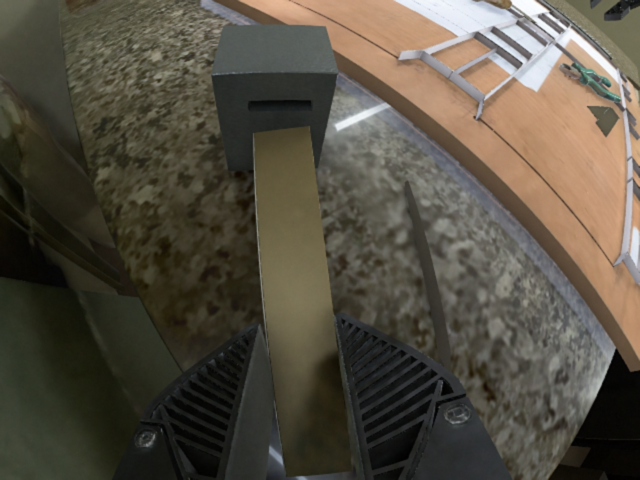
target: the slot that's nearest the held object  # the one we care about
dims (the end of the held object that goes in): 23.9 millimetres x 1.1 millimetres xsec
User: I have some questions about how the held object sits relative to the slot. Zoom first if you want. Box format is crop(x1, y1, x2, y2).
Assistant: crop(130, 60, 400, 330)
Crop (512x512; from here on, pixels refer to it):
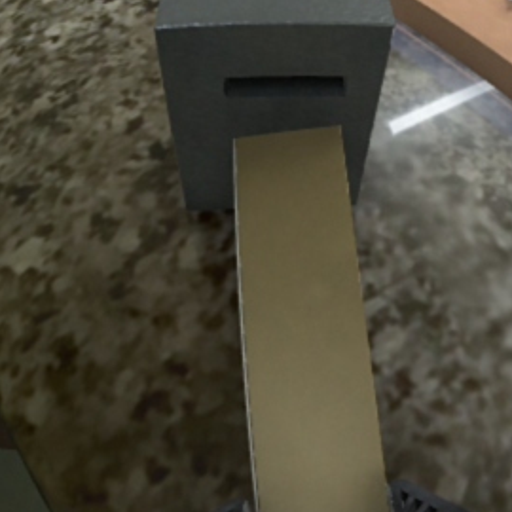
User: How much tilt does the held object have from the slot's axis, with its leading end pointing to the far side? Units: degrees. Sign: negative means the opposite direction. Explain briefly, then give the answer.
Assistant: If it were straight, the held object would be seen about 46° from end-on
It's seen about 53° from end-on
Its back end leans 53 - 46 = 7° to the far side, so its leading end points to the near side
So: -7
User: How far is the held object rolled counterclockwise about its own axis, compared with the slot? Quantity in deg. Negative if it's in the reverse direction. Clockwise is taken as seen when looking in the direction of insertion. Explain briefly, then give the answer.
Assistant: Across its leading end, its midline runs from (234, 139) to (339, 126)
Matched to the slot, that would run from (233, 135) to (338, 131)
So it's rolled about 8° counterclockwise
So: 8
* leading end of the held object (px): (286, 132)
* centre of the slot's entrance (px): (285, 86)
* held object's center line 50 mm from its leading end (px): (305, 351)
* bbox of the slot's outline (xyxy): [222, 76, 347, 97]
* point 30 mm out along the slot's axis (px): (289, 183)
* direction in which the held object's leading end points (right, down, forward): [-0.12, -0.96, 0.27]
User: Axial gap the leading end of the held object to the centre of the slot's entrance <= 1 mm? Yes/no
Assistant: no
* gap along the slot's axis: 15.1 mm
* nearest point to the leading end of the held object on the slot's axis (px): (287, 131)
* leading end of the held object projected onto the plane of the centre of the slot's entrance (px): (284, 87)
